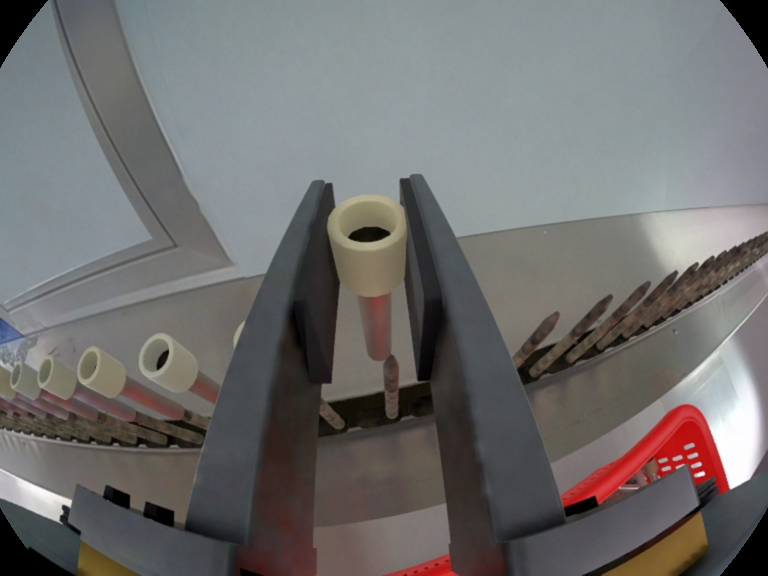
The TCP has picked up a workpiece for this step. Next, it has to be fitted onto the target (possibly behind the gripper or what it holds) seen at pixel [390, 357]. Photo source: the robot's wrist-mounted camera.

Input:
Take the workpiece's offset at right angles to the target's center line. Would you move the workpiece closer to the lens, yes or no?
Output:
Yes

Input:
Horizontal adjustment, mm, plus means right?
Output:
5 mm

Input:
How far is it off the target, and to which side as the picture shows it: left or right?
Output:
5 mm to the left
